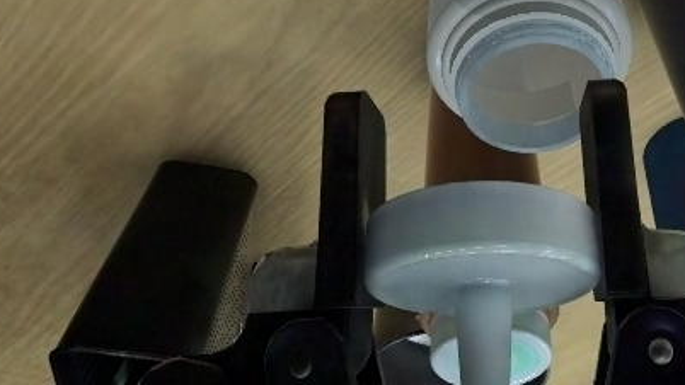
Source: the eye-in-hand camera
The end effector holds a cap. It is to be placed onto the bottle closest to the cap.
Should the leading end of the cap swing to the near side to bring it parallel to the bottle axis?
No
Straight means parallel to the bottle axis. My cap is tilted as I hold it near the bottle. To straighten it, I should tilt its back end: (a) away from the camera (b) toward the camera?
b
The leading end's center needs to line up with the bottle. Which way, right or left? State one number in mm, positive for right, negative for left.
13
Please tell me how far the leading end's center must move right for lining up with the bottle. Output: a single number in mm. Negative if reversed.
13
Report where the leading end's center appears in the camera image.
x=481, y=227
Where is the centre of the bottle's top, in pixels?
x=536, y=99
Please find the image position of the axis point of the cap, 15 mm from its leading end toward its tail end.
x=483, y=315
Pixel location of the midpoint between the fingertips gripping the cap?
x=477, y=92
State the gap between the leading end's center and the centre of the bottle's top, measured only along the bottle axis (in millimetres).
33
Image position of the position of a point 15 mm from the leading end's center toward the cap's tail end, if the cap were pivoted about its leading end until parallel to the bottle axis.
x=485, y=303
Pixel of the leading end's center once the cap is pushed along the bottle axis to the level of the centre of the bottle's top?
x=476, y=102
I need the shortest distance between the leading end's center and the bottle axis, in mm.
13
